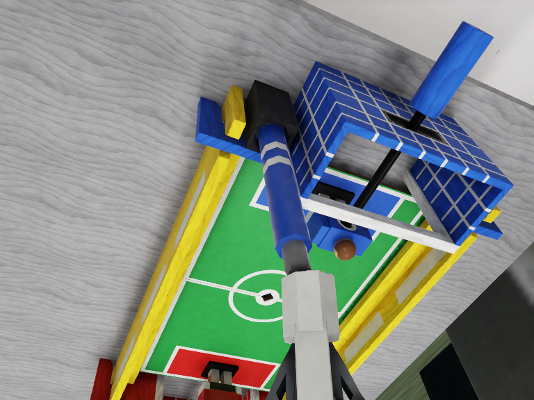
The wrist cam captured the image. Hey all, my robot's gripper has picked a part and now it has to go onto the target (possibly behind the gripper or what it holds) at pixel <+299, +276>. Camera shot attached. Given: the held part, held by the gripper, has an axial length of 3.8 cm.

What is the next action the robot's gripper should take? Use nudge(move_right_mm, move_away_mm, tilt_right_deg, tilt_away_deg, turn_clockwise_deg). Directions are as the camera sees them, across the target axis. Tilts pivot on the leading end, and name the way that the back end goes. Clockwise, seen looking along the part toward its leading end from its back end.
nudge(-2.4, 1.5, 8, -20, 0)
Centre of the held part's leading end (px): (307, 280)
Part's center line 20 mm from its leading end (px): (312, 346)
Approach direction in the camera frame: [-0.09, -0.60, 0.79]
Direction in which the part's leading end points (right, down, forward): [-0.01, -0.85, 0.52]
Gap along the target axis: 3.6 mm
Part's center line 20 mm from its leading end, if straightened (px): (319, 334)
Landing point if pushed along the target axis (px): (306, 271)
